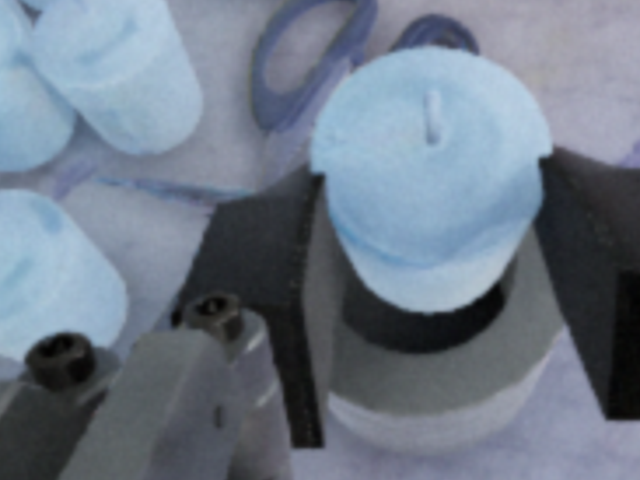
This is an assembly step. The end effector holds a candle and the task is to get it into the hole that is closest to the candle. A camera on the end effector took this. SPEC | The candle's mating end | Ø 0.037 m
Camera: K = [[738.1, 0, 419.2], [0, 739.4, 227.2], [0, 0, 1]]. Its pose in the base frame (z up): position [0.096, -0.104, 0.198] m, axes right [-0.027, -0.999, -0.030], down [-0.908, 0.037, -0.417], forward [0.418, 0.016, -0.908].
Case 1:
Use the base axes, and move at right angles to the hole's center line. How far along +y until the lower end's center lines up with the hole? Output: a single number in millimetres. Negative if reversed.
+2.4
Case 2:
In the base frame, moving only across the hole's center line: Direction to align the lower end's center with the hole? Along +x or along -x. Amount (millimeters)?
3.4 mm -x
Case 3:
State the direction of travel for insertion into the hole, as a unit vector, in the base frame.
[0.00, 0.00, -1.00]
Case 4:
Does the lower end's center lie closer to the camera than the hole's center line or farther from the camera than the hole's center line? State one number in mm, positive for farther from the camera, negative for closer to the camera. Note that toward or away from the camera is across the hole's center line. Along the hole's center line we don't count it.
+3.3
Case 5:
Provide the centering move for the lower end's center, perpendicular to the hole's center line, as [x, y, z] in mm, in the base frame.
[-3.4, 2.4, 0.0]
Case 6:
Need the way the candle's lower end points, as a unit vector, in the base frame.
[0.08, 0.02, -1.00]
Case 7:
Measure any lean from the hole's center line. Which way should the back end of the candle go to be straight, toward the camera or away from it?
Away from the camera, by 4.4°.
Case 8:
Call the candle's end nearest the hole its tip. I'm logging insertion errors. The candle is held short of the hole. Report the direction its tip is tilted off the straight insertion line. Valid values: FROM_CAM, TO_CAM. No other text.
FROM_CAM
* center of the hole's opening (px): (418, 258)
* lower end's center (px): (429, 236)
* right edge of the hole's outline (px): (516, 252)
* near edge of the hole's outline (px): (424, 354)
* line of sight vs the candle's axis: 19.6°
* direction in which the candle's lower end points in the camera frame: [0.01, 0.35, 0.94]
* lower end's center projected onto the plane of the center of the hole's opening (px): (429, 243)
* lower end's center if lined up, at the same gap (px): (418, 251)
